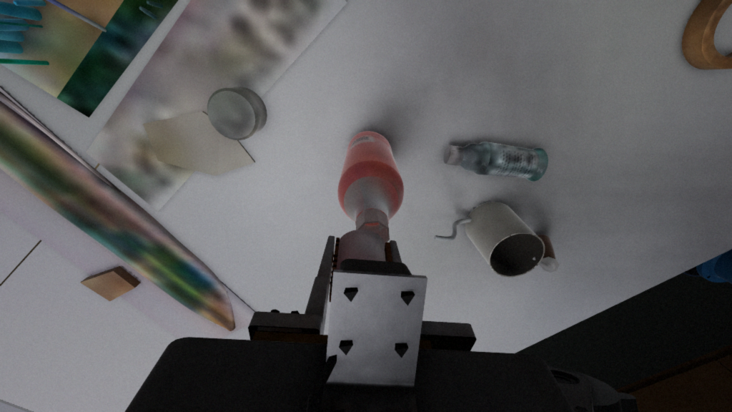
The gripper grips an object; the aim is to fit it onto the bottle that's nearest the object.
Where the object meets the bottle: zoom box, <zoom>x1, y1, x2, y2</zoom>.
<zoom>310, 200, 420, 310</zoom>
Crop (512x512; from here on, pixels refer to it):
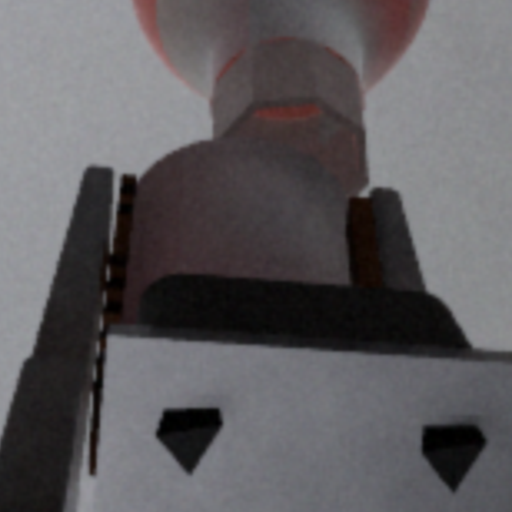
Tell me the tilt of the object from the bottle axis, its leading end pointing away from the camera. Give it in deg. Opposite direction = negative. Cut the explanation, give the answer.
-7.7
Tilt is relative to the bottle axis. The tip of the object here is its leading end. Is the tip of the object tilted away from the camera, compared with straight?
No
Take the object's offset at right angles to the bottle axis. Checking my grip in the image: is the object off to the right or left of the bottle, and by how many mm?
Left, 8 mm
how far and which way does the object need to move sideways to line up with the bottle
8 mm right
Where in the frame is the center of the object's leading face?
[237, 226]
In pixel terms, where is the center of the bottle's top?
[291, 164]
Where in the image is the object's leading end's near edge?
[233, 136]
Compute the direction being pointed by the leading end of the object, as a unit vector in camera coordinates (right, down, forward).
[-0.01, -0.56, 0.83]
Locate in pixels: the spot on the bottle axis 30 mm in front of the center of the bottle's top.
[299, 292]
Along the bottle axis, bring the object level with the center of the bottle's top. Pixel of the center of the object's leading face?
[238, 165]
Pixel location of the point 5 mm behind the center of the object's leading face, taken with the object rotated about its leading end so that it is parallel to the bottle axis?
[237, 247]
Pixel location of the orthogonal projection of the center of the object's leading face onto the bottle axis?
[295, 224]
